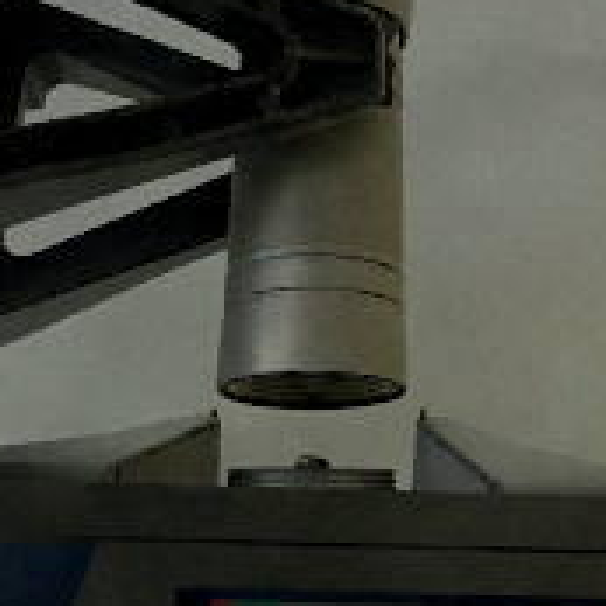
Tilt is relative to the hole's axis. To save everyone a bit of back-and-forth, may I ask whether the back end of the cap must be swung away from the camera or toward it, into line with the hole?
Toward
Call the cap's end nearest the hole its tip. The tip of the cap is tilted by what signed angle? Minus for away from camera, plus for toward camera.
+7°
